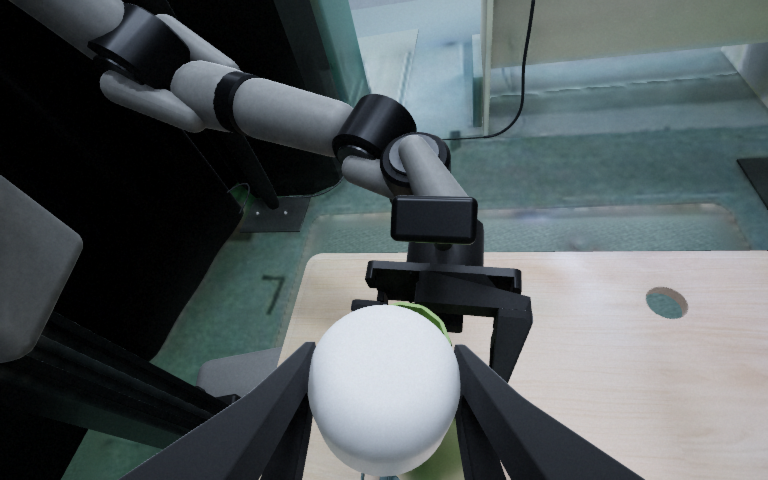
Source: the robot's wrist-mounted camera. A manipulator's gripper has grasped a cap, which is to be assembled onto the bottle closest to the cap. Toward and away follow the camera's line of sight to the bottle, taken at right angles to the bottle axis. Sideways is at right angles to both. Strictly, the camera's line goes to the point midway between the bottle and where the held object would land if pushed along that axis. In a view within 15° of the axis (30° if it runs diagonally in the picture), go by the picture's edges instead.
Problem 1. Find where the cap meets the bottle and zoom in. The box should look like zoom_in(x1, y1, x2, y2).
zoom_in(250, 190, 540, 480)
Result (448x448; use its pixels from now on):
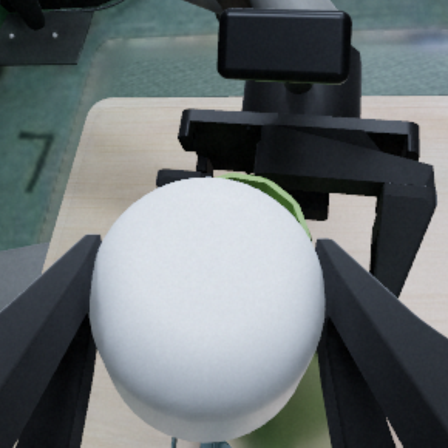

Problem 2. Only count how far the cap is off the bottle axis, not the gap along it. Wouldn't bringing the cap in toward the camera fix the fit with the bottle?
No

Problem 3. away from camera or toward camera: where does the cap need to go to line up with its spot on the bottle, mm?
away from camera, 16.5 mm

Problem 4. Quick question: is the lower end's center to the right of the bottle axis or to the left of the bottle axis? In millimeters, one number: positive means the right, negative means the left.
-13.1

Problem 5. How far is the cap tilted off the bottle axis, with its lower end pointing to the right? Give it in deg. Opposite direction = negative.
-12

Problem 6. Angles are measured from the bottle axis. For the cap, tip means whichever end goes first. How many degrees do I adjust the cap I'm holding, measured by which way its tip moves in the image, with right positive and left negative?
12°

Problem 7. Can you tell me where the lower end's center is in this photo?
(205, 322)

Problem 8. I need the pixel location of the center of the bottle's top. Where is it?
(232, 241)

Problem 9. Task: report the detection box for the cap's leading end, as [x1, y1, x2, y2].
[102, 225, 309, 443]

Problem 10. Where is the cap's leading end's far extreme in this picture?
(166, 233)

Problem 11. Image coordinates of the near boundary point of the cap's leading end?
(253, 431)

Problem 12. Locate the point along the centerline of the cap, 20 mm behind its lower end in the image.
(208, 286)

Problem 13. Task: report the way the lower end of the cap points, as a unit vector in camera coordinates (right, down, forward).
[-0.02, 0.64, 0.77]

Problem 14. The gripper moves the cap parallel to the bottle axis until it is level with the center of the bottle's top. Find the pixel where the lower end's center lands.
(212, 332)

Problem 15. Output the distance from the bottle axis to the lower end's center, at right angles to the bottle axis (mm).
21.1
